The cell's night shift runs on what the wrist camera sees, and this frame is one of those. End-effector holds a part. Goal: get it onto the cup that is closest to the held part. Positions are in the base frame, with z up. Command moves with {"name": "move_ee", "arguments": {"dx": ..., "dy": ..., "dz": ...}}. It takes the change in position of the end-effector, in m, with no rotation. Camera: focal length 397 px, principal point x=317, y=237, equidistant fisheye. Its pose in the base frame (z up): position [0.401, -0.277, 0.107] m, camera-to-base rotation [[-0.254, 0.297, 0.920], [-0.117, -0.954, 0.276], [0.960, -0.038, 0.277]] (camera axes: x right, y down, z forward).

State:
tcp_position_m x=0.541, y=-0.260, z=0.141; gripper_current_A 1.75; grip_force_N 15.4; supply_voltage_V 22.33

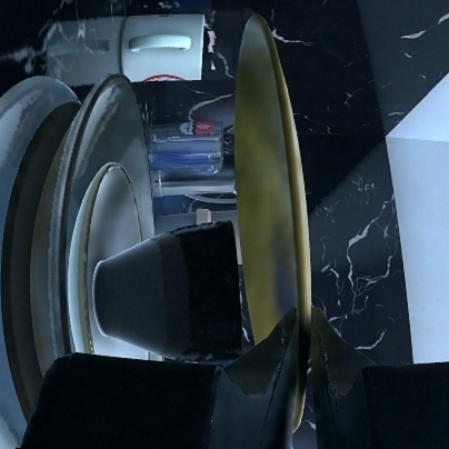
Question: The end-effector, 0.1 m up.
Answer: {"name": "move_ee", "arguments": {"dx": 0.000, "dy": 0.000, "dz": 0.100}}
